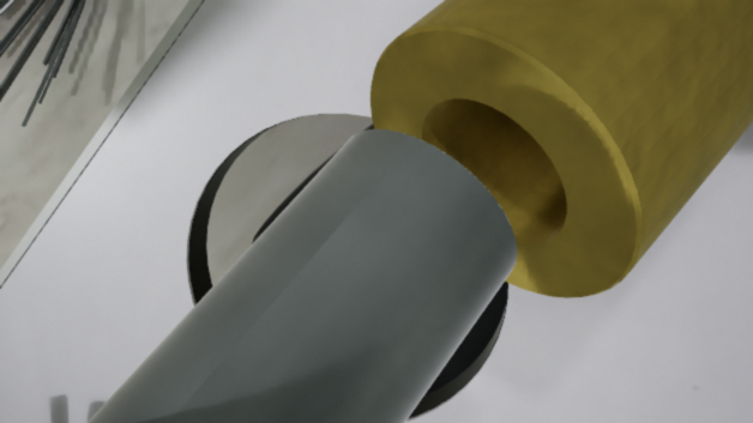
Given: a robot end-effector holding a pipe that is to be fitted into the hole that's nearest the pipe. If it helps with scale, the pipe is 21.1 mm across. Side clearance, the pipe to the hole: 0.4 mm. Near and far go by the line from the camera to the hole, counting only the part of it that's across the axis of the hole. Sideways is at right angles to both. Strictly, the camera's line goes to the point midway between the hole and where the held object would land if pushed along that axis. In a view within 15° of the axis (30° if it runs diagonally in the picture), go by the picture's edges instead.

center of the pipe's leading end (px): (427, 208)
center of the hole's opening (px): (490, 174)
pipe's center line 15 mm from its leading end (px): (339, 316)
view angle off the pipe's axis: 60.4 deg
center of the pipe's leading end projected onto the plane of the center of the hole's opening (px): (523, 117)
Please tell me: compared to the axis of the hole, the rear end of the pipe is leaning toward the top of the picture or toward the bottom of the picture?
down
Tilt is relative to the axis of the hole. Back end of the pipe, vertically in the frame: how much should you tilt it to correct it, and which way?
6.6°, up
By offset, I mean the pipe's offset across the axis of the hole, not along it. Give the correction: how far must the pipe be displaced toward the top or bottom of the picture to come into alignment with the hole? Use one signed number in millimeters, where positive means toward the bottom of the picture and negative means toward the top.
+2.2 mm
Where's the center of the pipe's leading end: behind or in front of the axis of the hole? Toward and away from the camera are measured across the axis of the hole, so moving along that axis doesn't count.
in front
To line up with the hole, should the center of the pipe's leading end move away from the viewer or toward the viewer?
away
